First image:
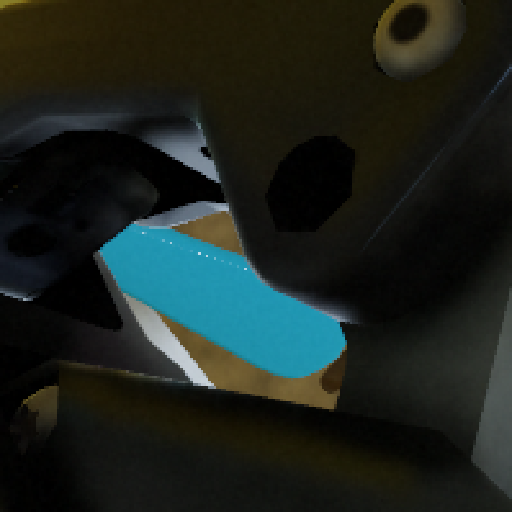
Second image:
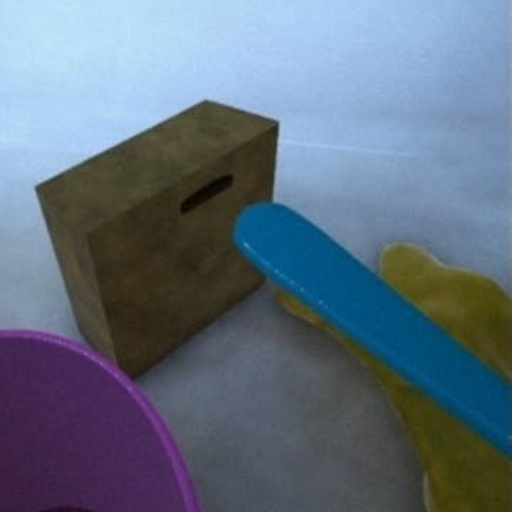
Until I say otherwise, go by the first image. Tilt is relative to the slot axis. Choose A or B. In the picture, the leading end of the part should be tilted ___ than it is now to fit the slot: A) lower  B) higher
B
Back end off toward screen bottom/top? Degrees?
Toward screen top, 7°
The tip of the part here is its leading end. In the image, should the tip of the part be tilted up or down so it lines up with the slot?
up
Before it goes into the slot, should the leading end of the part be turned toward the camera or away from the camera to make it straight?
away
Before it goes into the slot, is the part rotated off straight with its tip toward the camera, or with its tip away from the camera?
It's rotated with its tip toward the camera.
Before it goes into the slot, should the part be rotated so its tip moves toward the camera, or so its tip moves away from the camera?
It should be rotated so its tip moves away from the camera.
